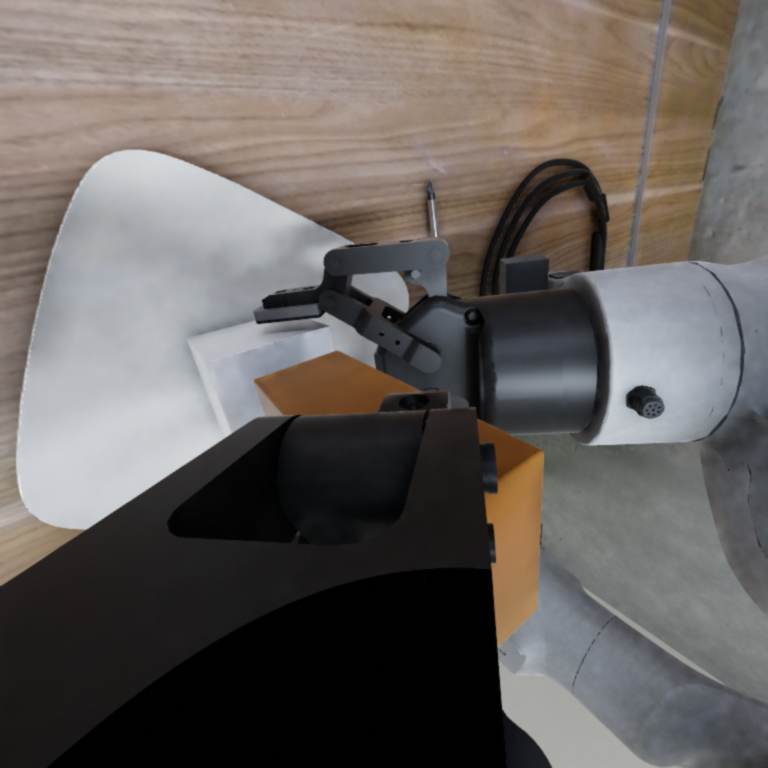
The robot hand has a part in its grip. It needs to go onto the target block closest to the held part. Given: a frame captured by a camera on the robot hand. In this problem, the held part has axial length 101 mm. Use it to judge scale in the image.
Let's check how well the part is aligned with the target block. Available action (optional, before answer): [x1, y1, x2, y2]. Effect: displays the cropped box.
[100, 260, 410, 570]
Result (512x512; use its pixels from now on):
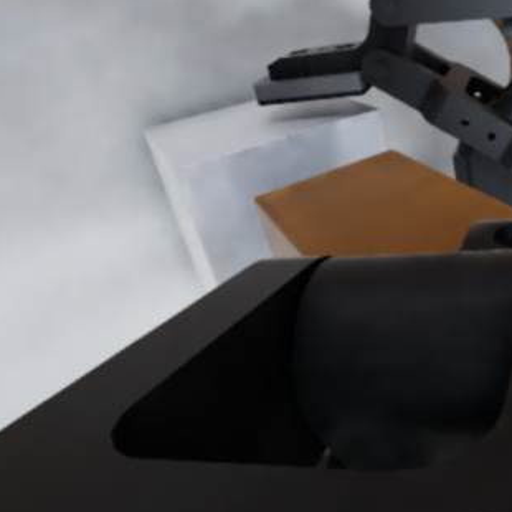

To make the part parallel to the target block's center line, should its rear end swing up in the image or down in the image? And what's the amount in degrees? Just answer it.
0 deg

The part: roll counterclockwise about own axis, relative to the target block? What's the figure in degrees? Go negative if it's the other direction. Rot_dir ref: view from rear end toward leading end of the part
1

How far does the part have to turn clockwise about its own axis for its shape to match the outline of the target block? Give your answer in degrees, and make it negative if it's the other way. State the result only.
1

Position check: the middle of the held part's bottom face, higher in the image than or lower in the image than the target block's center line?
Higher

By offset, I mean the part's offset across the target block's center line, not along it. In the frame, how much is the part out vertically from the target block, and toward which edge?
4.7 mm, toward the top edge

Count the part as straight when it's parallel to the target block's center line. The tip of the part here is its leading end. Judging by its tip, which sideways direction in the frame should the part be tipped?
Left

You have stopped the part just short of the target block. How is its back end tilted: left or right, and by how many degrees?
Left, 2°

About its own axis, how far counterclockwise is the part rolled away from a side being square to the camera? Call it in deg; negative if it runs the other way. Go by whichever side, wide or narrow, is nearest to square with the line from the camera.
-26

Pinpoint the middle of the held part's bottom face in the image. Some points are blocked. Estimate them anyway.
(351, 263)

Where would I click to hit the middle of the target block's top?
(312, 229)

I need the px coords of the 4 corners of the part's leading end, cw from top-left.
(251, 196), (392, 147), (430, 315), (312, 374)

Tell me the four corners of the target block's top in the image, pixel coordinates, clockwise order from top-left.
(173, 169), (381, 107), (415, 273), (241, 353)

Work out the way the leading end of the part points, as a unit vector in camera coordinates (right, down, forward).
[-0.54, -0.29, 0.79]

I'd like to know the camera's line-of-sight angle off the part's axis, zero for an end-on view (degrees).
32 deg

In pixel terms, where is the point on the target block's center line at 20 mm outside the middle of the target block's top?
(336, 249)

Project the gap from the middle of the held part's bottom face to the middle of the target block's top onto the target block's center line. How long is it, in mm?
41.6 mm

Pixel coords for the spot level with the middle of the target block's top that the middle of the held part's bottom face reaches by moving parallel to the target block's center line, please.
(297, 218)
